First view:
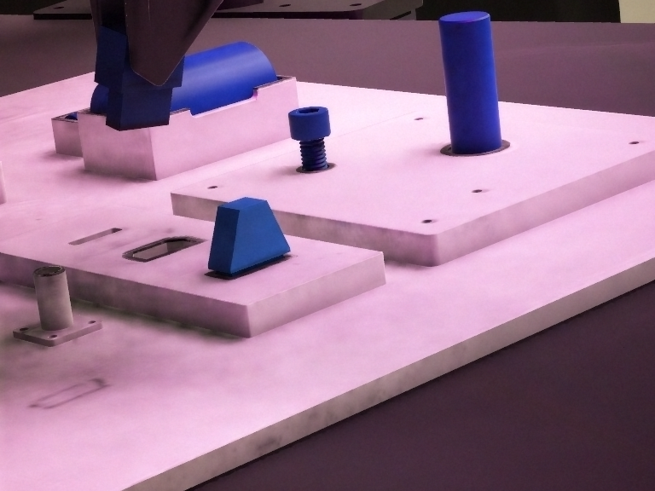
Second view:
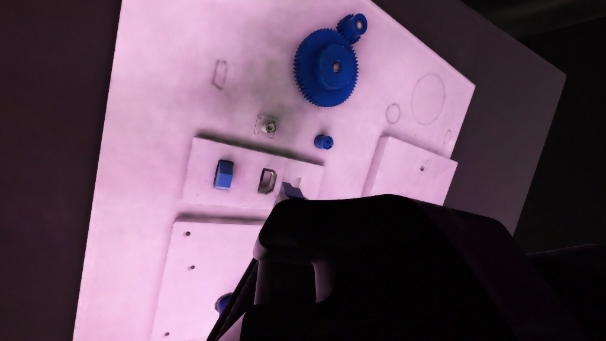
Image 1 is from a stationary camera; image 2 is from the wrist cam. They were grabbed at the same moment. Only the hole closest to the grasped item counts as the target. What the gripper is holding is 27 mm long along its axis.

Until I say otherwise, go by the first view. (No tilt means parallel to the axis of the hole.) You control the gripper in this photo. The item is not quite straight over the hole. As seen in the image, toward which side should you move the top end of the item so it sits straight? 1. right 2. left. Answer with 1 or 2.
2
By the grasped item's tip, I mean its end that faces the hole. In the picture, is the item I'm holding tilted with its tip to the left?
Yes
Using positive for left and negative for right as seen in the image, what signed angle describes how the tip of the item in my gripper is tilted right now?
13°
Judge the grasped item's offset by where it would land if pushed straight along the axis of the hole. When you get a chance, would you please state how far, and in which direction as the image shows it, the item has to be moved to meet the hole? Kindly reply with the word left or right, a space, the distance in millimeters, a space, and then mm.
right 3 mm
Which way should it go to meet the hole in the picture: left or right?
Right
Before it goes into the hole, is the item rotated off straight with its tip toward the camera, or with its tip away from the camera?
It's rotated with its tip away from the camera.
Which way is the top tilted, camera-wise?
Toward the camera.
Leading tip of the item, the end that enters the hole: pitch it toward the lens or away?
Toward the lens
